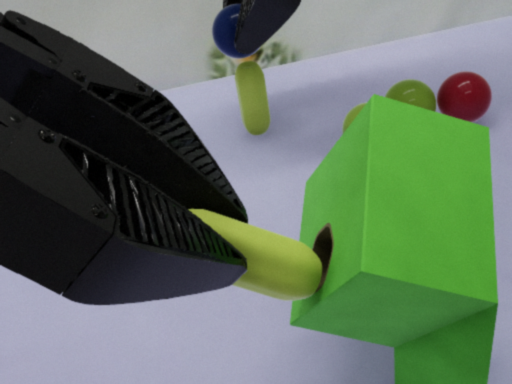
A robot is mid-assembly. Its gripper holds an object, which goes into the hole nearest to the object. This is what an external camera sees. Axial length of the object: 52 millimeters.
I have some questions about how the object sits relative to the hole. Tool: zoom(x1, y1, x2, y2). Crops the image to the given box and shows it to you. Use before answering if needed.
zoom(180, 184, 380, 384)
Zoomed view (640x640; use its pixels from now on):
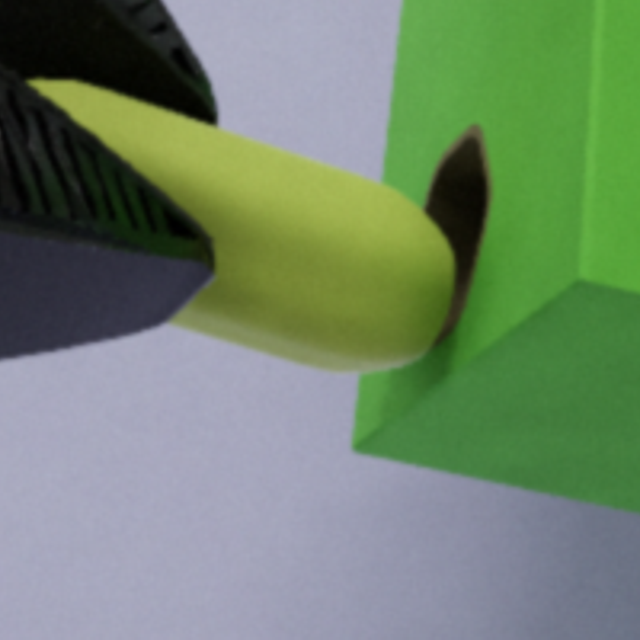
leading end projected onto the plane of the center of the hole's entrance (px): (443, 305)
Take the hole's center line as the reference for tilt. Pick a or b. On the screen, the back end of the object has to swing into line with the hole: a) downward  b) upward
a
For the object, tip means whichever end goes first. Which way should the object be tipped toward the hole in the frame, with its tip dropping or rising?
rising
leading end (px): (428, 302)
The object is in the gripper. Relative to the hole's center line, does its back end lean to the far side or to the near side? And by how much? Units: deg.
5° to the near side
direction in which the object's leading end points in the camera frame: [0.91, 0.32, 0.25]
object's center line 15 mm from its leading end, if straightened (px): (295, 271)
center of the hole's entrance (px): (447, 239)
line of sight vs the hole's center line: 73°
